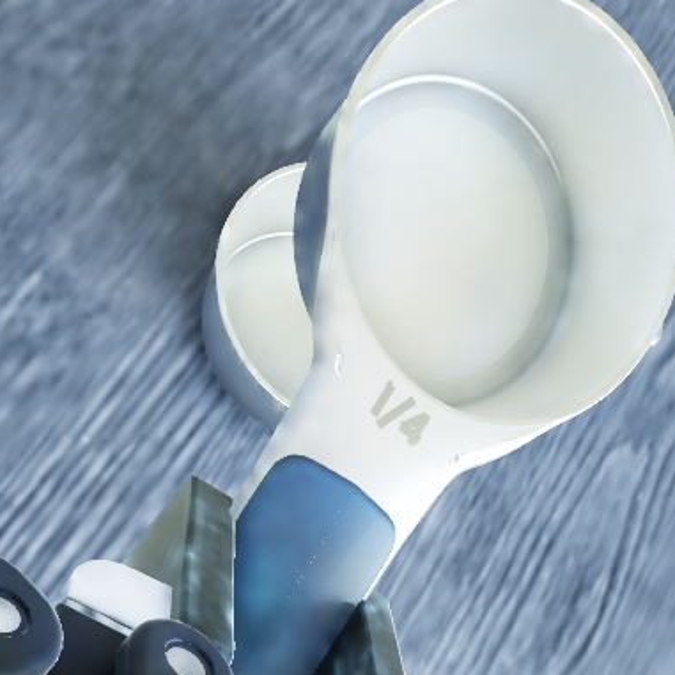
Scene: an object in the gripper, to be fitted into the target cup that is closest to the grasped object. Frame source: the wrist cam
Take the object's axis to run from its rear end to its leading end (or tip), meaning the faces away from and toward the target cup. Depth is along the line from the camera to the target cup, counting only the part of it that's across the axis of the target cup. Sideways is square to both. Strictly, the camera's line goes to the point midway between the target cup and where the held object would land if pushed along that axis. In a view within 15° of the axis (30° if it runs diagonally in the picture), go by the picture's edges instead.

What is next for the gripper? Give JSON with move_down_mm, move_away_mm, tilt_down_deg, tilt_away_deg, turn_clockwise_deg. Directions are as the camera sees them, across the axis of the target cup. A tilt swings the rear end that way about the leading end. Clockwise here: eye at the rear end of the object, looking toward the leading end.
{"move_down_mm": -5.4, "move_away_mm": 18.1, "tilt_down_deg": -9, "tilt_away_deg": 11, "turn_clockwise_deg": 0}
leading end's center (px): [439, 250]
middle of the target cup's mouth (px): [346, 295]
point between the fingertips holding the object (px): [256, 582]
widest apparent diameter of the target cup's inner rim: 266 px
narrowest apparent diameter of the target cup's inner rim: 219 px
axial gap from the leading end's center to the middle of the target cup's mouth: 57.5 mm
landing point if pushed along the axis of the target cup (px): [310, 356]
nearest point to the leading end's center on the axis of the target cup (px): [483, 169]
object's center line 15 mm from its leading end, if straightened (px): [490, 207]
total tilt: 15°
